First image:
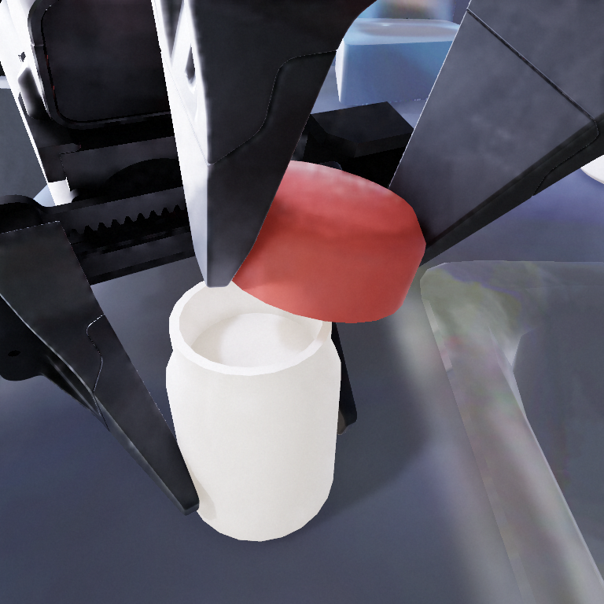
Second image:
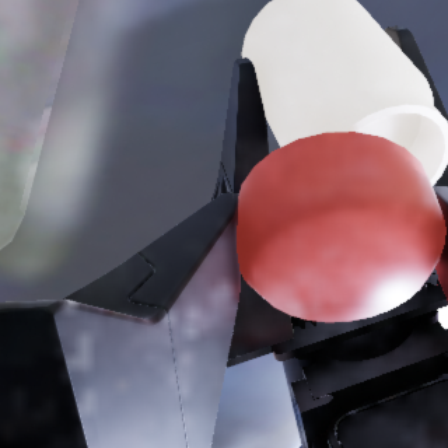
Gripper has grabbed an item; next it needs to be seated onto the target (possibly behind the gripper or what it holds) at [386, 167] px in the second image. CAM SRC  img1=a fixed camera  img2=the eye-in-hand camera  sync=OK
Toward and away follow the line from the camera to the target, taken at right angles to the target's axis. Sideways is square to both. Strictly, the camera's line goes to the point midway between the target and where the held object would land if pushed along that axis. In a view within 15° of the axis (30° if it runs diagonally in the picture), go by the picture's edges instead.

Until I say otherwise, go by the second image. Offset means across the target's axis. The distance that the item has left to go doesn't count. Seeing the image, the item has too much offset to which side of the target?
The left
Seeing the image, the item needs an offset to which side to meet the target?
The right
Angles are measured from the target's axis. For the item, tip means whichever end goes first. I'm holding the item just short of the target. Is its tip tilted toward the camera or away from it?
Away from the camera.
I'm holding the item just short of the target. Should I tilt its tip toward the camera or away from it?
Toward the camera.
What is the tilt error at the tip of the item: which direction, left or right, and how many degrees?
Right, 13°
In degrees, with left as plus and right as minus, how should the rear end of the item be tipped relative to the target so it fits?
-13°
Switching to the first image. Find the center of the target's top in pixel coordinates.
(251, 314)
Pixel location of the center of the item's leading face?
(311, 265)
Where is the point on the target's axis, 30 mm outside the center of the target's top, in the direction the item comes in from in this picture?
(243, 179)
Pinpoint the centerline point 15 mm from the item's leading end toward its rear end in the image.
(330, 200)
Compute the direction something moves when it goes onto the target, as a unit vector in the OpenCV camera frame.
[-0.02, 0.78, 0.62]
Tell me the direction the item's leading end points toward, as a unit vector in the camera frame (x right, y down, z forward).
[-0.24, 0.83, 0.51]
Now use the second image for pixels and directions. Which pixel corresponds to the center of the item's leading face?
(334, 208)
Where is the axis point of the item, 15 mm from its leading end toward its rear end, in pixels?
(343, 264)
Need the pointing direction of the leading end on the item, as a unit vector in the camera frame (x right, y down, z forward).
[-0.07, -0.66, 0.75]
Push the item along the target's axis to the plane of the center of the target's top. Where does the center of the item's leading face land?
(323, 187)
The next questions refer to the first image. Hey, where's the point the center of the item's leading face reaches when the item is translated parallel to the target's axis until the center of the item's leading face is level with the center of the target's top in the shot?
(310, 290)
